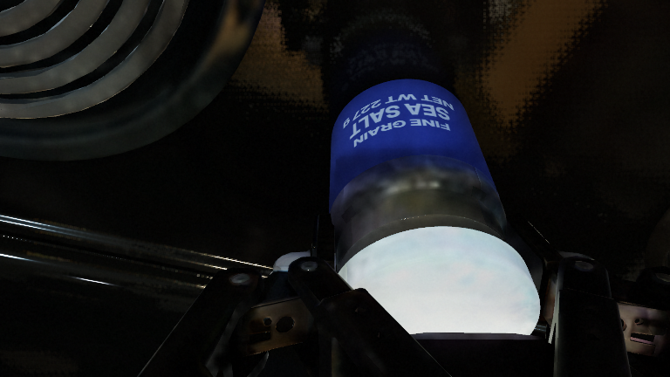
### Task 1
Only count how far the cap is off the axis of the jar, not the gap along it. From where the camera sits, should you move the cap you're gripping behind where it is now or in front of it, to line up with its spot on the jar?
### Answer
In front
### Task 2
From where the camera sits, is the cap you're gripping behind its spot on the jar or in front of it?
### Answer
Behind
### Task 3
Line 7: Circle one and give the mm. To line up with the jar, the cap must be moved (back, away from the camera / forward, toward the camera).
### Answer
Forward, toward the camera, 4.7 mm
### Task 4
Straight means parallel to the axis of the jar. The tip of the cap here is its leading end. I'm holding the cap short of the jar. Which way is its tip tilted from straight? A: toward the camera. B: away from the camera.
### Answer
B
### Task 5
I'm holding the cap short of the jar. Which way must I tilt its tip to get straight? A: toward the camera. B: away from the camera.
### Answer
A
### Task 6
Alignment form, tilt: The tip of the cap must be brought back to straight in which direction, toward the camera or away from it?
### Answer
The tip must be brought back 3° toward the camera.
